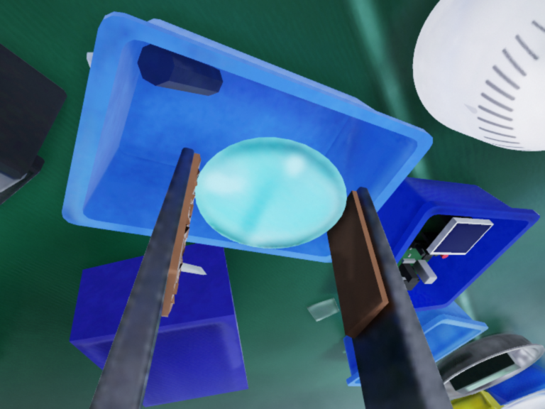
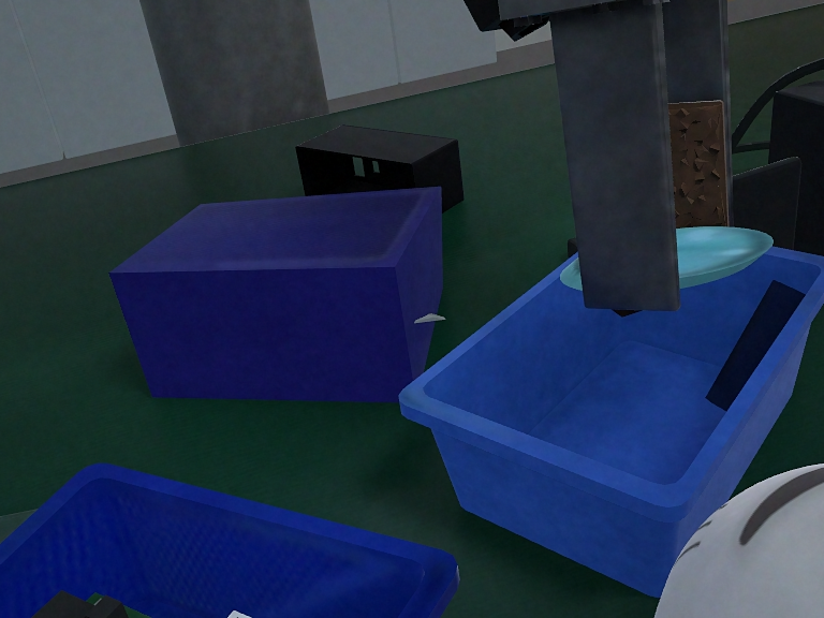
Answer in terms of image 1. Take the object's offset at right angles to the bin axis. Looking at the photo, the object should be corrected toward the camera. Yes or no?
No
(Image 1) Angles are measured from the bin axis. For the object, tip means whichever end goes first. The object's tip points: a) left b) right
b
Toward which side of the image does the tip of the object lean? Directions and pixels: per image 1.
Right
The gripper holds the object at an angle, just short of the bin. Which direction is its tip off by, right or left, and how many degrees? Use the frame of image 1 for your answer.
Right, 12 degrees
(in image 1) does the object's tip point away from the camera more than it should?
no
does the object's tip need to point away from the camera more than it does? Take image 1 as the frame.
yes
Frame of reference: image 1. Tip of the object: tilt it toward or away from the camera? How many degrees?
Away, 3°
